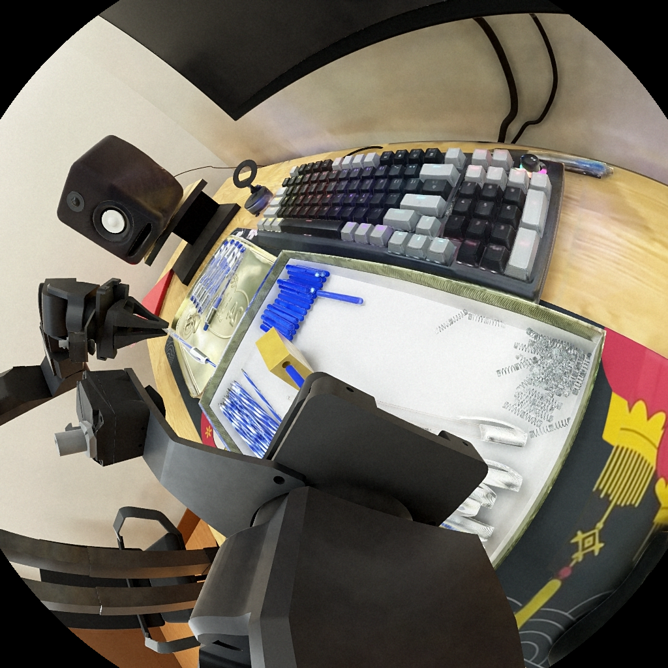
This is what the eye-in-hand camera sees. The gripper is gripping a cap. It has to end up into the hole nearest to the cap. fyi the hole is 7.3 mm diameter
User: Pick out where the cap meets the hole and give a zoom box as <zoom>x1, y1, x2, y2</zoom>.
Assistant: <zoom>250, 320, 350, 420</zoom>
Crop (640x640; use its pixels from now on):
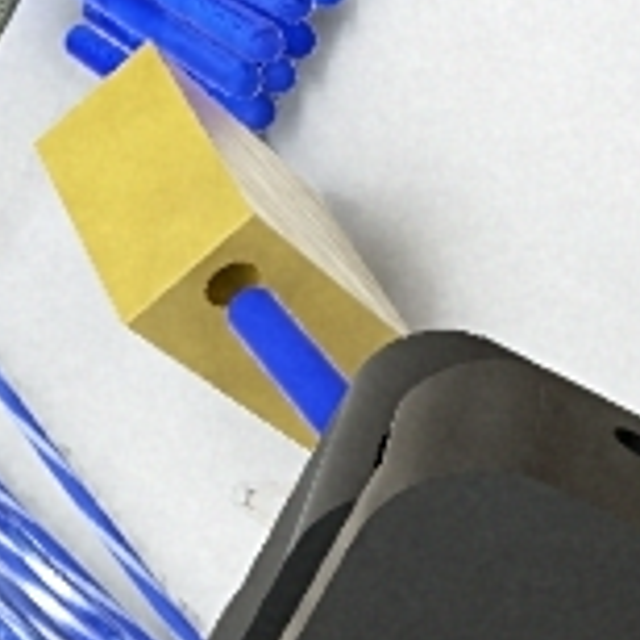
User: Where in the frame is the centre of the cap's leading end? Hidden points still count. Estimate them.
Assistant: (250, 308)
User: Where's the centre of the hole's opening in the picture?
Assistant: (232, 284)
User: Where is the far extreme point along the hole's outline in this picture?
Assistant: (242, 302)
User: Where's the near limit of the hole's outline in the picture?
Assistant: (222, 266)
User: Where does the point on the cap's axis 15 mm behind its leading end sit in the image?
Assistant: (310, 380)
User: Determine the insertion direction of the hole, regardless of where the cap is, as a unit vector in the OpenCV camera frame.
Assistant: [-0.49, -0.57, 0.66]
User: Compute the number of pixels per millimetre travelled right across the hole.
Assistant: 8.1
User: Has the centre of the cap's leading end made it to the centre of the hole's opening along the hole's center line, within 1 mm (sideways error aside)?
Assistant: No
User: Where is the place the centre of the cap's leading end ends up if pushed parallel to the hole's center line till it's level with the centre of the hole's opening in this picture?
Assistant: (231, 275)
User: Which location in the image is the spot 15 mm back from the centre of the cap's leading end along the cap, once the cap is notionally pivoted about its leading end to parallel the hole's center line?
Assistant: (300, 394)
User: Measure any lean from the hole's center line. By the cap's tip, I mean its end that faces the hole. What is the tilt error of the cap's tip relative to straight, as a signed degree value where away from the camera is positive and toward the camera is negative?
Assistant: +5°
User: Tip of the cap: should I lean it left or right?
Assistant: Right.
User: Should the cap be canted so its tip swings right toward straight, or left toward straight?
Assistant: Right
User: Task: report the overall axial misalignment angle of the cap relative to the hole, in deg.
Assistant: 8°
